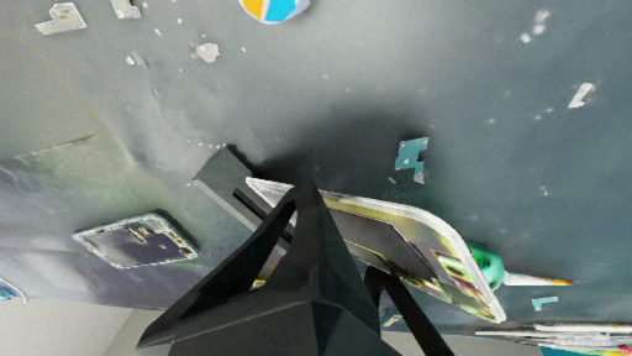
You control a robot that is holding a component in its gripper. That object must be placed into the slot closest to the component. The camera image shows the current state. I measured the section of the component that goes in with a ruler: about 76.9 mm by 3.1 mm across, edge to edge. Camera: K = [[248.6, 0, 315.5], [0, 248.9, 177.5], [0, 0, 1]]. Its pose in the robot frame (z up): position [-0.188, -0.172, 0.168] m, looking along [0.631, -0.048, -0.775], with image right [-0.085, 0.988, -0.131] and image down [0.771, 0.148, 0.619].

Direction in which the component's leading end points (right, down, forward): [-0.56, -0.07, 0.82]
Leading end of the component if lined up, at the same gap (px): [270, 220]
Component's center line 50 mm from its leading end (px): [303, 217]
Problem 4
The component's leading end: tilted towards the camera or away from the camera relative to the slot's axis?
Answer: Away
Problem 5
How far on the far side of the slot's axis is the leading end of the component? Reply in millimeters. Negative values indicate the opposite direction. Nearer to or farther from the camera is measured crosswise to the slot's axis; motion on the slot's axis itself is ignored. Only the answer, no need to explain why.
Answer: 3.2
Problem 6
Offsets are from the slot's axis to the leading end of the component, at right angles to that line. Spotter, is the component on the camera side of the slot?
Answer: No
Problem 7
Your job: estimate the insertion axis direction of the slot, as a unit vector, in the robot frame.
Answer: [0.59, -0.69, -0.42]
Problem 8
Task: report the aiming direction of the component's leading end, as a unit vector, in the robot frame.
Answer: [0.51, -0.61, -0.61]
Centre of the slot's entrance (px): [268, 220]
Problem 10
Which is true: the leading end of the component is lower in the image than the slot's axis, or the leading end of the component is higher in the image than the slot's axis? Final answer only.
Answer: Higher
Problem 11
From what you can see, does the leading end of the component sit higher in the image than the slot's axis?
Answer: Yes
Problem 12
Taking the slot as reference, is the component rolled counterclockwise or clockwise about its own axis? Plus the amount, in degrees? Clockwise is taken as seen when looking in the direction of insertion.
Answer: Counterclockwise, 1°
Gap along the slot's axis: 2.7 mm
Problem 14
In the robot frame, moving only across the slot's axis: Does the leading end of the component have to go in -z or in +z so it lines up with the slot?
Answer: +z
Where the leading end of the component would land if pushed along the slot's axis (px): [272, 206]
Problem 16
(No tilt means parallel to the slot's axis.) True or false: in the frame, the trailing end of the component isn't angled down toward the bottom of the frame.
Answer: False
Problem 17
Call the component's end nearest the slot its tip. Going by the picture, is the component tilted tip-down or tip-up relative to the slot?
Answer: tip-up
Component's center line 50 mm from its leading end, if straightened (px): [311, 205]
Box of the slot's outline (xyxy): [231, 186, 299, 248]
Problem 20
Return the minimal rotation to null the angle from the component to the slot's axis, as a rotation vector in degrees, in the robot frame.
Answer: [-9, -8, 1]
